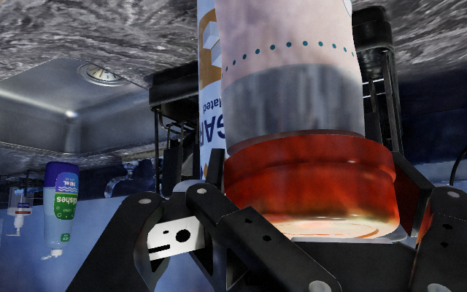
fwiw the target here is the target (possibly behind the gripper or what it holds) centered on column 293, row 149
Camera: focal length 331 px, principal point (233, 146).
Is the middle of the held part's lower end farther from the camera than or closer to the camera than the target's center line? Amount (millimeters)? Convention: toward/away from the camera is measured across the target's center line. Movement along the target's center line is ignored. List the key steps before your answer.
Leading end at (303, 168), target at (293, 149)
Gap along the axis ≈ 8.4 mm
Pushed straight on, it lands at (302, 150)
Its miss has a component of 1.9 px farther from the camera
Scale that way ≈ 0.44 px/mm
Offset = 1.9 / 0.44 = 4.3 mm
Answer: farther, 4.3 mm
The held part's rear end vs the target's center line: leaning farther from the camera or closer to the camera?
closer
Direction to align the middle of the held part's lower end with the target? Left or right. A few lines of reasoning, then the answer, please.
Leading end at (303, 168), target at (293, 149)
Gap along the axis ≈ 8.4 mm
Pushed straight on, it lands at (302, 150)
Its miss has a component of 8.1 px right
Scale that way ≈ 2.17 px/mm
Offset = 8.1 / 2.17 = 3.7 mm
Answer: left
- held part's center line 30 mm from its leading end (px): (309, 233)
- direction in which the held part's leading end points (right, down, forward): [0.00, -0.91, 0.41]
